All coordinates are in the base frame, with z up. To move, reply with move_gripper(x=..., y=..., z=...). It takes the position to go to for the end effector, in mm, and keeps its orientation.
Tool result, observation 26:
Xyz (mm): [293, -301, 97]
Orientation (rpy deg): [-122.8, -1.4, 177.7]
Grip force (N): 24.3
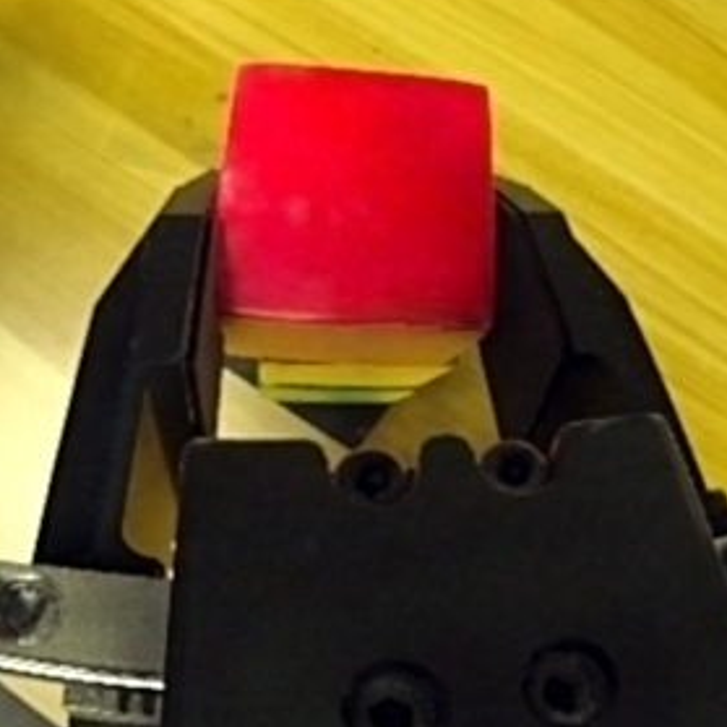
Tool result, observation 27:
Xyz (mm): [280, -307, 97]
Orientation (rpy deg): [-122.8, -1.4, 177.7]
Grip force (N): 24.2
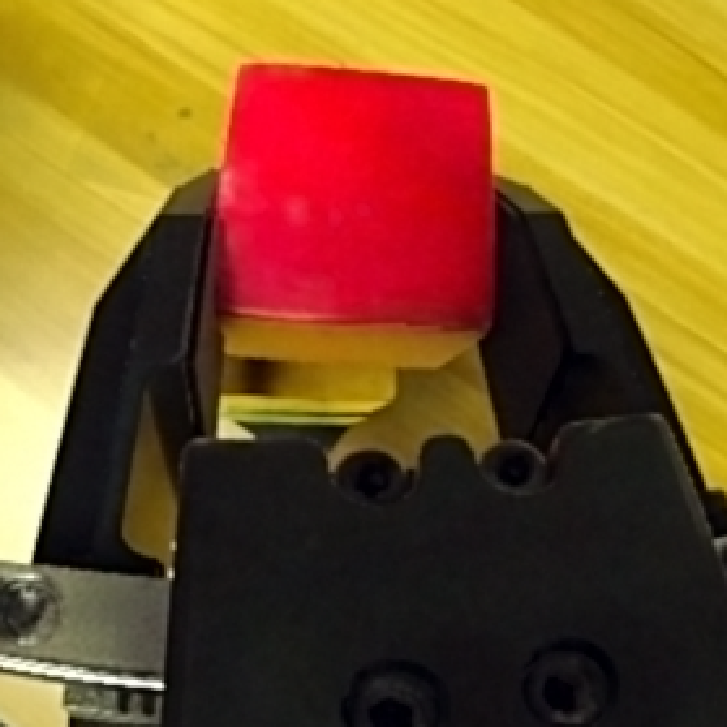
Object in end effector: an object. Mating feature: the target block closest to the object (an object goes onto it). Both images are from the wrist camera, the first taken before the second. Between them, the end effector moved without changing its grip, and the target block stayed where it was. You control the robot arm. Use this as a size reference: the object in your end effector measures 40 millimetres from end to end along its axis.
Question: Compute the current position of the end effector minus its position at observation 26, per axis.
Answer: [-13, -6, 0]
